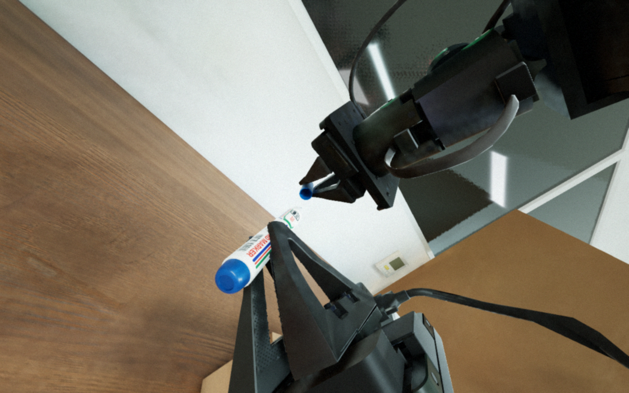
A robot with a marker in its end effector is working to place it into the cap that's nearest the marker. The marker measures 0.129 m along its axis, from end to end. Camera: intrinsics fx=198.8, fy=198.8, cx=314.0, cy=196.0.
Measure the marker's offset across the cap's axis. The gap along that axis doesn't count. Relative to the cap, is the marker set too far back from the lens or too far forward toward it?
Too far back from the lens, 8 mm.
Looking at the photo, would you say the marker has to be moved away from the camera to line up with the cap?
No
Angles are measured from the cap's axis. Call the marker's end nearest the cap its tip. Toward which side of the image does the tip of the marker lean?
Right
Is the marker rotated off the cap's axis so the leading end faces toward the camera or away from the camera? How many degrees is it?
Away, 5°
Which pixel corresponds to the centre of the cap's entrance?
(305, 194)
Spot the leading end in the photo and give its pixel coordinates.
(300, 208)
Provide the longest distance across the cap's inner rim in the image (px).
12 px
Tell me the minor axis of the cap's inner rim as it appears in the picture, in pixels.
11 px
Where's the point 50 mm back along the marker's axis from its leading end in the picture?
(285, 223)
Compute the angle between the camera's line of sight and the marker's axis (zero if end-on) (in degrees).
20°
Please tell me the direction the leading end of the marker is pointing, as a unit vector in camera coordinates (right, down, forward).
[0.18, -0.19, 0.97]
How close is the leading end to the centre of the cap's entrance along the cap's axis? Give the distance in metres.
Can't tell exactly from this far: about 0.014 to 0.038 m. A closer look would help.
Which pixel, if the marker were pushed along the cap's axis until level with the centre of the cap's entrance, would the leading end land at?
(303, 200)
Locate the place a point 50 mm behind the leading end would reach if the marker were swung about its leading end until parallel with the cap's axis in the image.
(294, 231)
